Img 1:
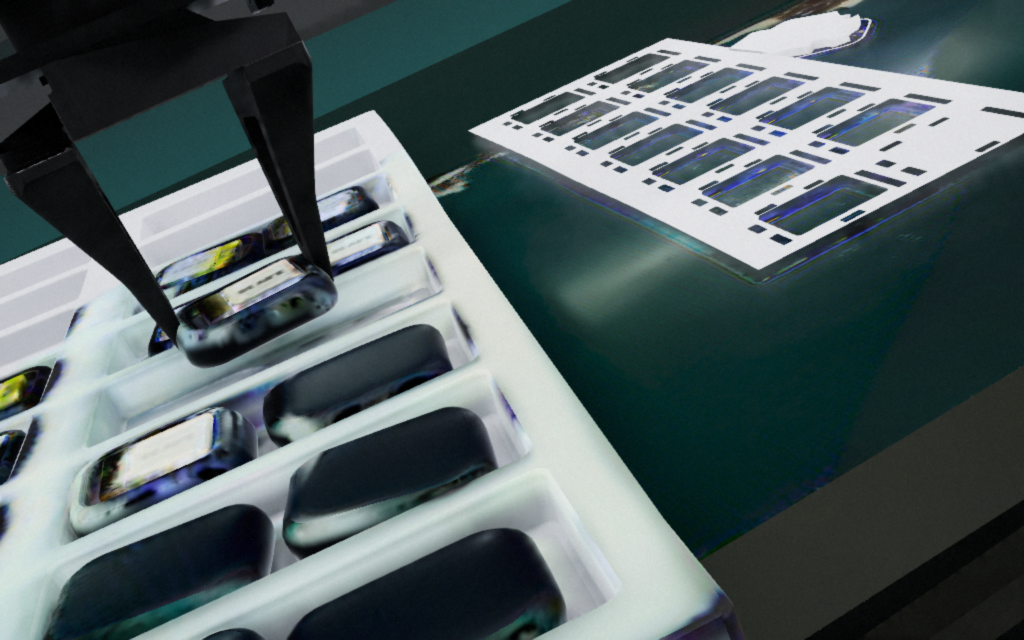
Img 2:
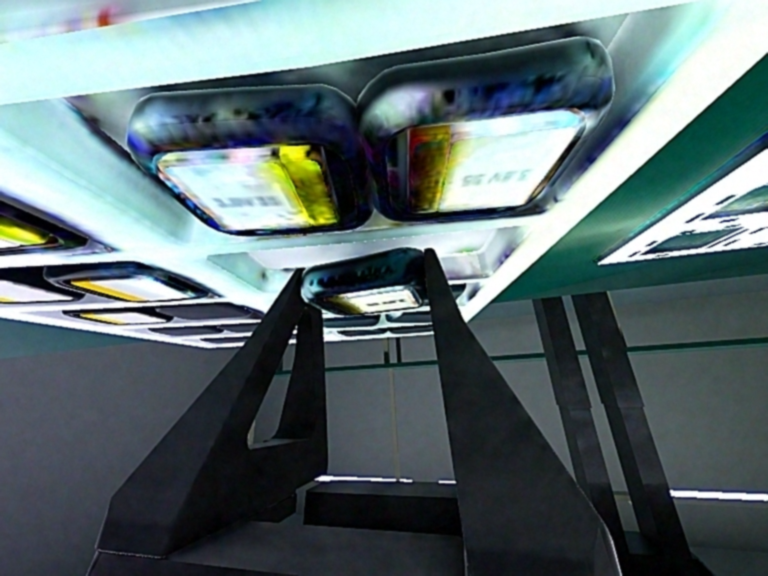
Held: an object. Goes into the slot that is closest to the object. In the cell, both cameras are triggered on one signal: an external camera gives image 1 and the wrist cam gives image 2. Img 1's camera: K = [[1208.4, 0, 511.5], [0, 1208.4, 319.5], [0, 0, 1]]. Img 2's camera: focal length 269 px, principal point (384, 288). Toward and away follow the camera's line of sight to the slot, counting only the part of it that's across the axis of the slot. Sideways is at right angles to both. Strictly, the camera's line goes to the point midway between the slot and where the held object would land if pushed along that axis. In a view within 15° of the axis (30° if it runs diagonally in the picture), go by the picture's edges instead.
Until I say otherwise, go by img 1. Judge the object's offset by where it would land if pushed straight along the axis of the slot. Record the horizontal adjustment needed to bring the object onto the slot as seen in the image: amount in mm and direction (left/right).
1.3 mm left
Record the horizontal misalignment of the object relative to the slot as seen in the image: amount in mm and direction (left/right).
1.3 mm right
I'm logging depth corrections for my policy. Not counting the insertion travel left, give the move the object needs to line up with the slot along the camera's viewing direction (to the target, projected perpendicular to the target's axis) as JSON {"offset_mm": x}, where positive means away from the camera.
{"offset_mm": -3.5}
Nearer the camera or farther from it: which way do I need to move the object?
Nearer the camera.
